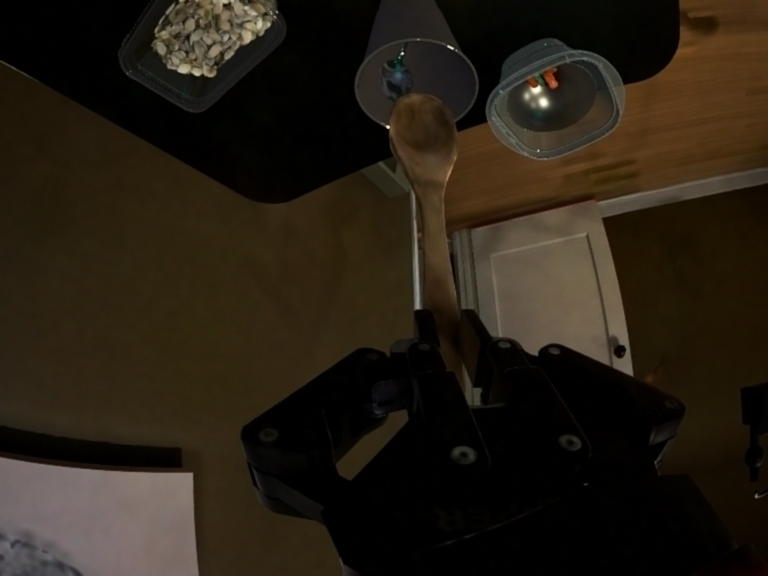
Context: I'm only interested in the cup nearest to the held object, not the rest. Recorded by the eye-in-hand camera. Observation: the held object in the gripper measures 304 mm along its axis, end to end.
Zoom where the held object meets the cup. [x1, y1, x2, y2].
[270, 0, 550, 280]
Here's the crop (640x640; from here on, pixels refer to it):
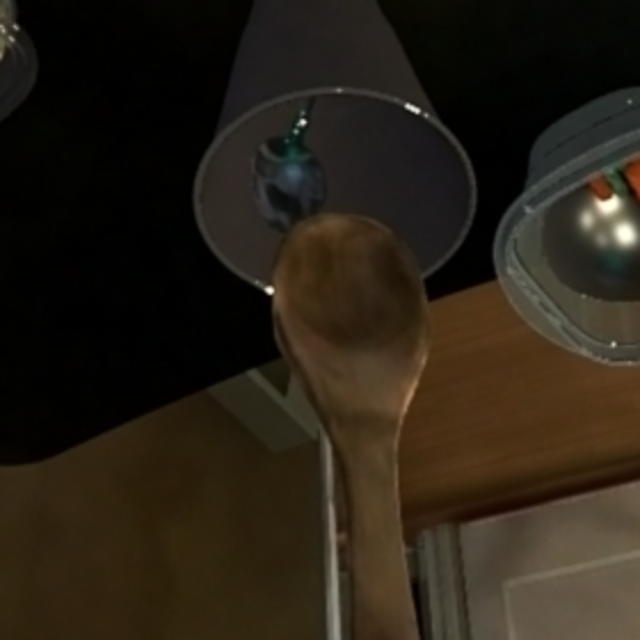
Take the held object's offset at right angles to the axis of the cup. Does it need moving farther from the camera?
Yes.
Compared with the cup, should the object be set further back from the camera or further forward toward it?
Further back
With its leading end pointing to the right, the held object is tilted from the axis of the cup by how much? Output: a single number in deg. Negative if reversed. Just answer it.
-1
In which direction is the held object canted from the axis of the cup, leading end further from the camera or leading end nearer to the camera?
further
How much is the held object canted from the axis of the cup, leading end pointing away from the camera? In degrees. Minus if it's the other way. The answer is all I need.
+2
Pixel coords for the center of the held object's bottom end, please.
(340,219)
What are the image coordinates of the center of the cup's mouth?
(336,208)
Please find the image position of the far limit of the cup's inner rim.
(345,300)
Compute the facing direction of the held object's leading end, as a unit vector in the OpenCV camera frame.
[-0.01, -0.93, 0.38]
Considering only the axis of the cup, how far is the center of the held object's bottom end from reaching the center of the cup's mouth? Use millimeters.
12.3 mm
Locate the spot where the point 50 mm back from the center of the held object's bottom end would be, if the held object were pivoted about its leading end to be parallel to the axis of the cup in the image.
(350,325)
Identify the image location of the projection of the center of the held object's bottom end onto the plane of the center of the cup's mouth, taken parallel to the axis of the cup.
(338,198)
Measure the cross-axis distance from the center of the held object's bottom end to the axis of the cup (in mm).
4.5 mm
